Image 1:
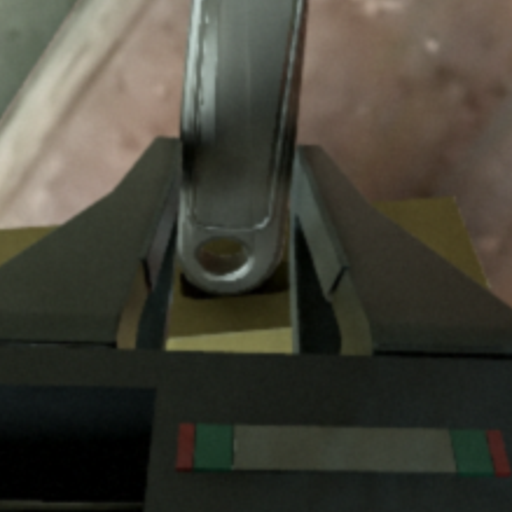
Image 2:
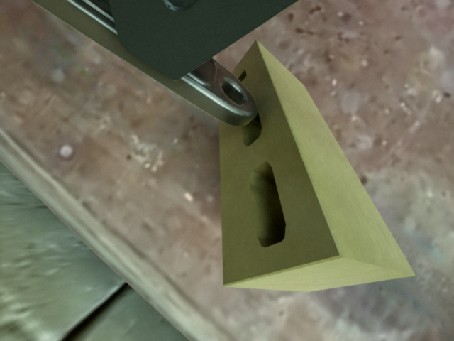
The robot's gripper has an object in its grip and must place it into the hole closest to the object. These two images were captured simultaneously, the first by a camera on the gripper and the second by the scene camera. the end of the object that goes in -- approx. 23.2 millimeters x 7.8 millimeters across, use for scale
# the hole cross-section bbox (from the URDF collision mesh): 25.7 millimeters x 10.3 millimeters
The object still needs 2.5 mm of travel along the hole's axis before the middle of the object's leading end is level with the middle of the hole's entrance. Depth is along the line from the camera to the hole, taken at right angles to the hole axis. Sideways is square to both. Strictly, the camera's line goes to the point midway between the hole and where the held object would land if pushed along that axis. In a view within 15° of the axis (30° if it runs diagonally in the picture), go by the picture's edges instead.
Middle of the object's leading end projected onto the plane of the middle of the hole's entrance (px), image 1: (224, 295)

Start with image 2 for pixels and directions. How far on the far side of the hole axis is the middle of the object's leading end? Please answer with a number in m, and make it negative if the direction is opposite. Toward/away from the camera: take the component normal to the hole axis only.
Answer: -0.0048
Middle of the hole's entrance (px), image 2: (249, 120)
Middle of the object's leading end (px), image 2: (253, 115)
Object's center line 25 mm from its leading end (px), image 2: (197, 74)
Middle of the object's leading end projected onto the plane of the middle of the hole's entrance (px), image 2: (258, 118)

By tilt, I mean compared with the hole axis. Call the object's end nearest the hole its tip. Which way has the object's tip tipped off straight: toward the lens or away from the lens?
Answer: Toward the lens, by 4.3°.

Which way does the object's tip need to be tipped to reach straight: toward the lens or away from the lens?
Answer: Away from the lens, by 4.3°.
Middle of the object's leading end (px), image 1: (224, 287)
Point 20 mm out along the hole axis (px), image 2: (209, 94)

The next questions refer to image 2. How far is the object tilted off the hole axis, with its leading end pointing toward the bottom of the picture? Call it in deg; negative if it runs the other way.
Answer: 1.2
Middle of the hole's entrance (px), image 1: (237, 278)
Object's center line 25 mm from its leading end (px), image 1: (232, 201)
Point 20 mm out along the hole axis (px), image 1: (237, 213)
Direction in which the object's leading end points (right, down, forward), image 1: [-0.12, 0.84, 0.53]

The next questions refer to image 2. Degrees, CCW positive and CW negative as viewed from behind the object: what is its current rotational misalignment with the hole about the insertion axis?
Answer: -5.0°

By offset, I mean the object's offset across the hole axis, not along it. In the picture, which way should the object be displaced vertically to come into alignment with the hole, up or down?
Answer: Down

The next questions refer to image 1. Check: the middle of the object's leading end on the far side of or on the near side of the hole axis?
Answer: Near side

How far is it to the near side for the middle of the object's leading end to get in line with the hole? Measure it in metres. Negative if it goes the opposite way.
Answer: -0.0047

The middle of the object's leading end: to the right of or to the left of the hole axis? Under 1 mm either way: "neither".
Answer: Left

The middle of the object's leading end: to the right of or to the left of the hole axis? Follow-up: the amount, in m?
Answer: 0.0029 m left
